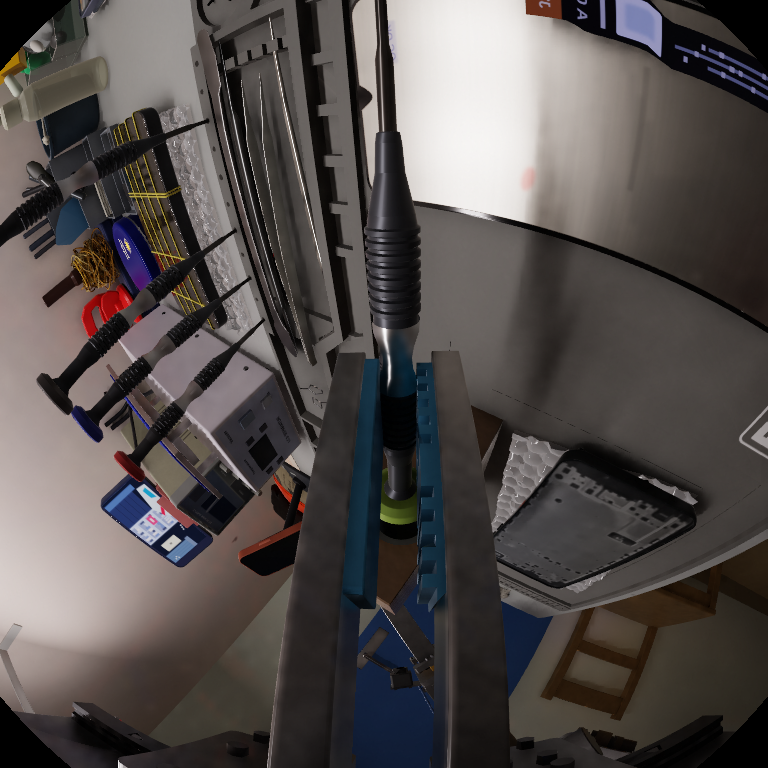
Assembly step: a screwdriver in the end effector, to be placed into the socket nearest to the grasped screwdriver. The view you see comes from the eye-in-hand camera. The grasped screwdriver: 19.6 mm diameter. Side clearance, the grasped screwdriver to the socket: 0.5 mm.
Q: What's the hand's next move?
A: Swing the screwdriver's rear end 11° nearer to the camera, pivoting on its leading end. Move the screwdriver 4 mm further from the camera. Then slide it straight in.
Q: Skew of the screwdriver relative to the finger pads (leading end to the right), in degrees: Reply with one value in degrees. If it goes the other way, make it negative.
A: 0
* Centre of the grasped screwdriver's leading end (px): [400, 498]
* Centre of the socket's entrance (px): [401, 513]
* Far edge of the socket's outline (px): [400, 488]
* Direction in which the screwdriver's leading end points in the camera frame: [0.05, 0.80, 0.60]
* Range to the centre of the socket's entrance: 12.8 cm
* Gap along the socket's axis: 23 mm
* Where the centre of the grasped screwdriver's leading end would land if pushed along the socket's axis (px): [401, 522]
